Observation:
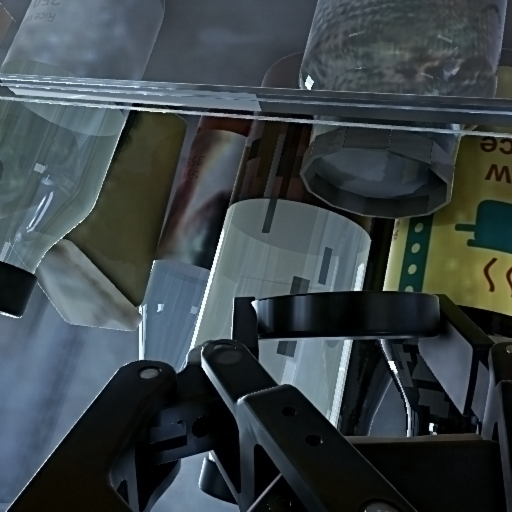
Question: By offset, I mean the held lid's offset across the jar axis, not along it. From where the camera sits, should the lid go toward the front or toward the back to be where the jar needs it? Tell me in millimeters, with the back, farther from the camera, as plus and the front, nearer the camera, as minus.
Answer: +2.6 mm
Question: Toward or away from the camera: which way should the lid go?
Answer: Away from the camera
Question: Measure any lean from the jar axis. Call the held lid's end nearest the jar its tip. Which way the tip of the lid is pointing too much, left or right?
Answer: It points too much to the left.
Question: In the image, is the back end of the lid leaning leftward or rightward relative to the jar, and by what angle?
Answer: Rightward, 14°
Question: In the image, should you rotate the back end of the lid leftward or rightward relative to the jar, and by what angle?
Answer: Leftward, 14°
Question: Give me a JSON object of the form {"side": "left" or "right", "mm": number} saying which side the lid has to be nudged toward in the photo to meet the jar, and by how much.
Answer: {"side": "right", "mm": 2.6}
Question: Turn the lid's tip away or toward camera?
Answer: away
